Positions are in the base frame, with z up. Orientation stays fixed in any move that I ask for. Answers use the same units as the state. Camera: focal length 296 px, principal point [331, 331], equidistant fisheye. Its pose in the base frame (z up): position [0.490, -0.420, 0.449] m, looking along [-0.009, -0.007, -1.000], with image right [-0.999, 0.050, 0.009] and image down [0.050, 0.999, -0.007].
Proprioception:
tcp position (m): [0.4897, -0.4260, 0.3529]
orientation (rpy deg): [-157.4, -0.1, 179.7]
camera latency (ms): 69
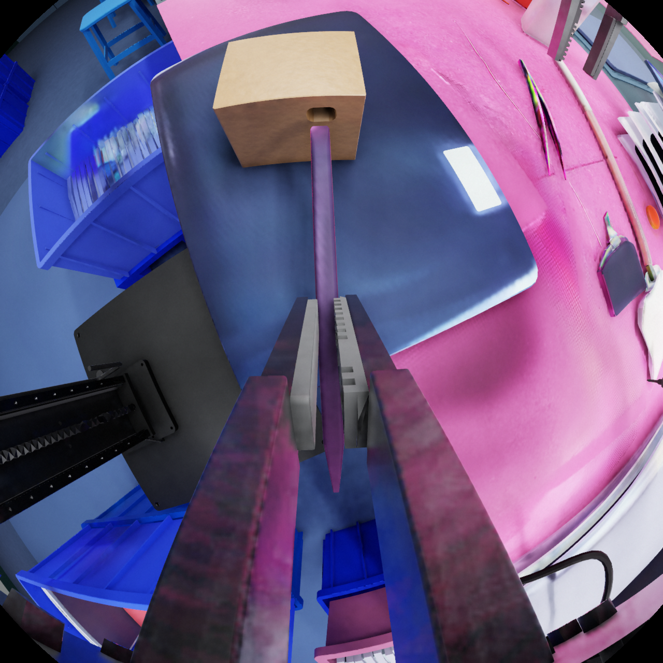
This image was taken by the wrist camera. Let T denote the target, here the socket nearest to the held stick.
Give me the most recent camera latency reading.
69 ms

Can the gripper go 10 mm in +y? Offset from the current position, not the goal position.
[0.0000, 0.0100, 0.0000]
